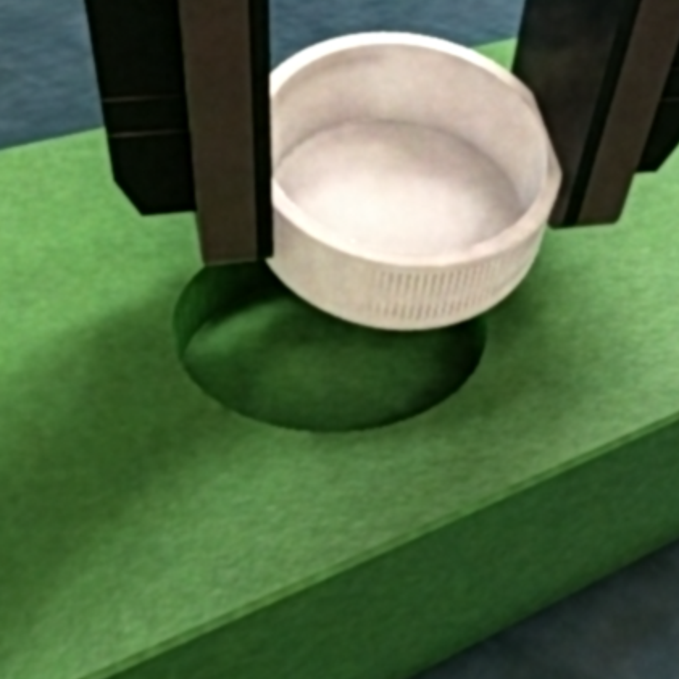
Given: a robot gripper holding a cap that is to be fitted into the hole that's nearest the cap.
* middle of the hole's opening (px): (333, 319)
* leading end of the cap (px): (396, 222)
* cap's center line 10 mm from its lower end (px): (404, 161)
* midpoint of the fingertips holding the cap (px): (403, 140)
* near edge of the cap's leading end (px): (393, 337)
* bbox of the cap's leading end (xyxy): [252, 122, 531, 337]
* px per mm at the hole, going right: 9.5
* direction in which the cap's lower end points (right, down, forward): [-0.21, 0.57, 0.79]
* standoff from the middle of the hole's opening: 6.2 mm
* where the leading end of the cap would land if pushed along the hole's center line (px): (394, 266)

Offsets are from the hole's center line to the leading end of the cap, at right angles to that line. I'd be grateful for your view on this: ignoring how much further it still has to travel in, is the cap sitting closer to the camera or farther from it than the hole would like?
farther

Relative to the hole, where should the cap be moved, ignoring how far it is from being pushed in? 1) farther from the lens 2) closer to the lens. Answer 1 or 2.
2

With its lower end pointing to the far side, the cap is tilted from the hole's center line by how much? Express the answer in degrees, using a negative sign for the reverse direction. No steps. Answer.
+13

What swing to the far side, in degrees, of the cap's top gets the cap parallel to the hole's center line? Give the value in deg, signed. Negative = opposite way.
+13

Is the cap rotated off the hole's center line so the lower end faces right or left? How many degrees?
3° left

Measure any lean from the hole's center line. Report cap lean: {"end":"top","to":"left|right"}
{"end":"top","to":"right"}

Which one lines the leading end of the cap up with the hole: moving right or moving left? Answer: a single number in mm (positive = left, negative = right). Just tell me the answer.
+6.5

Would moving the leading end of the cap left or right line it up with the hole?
left
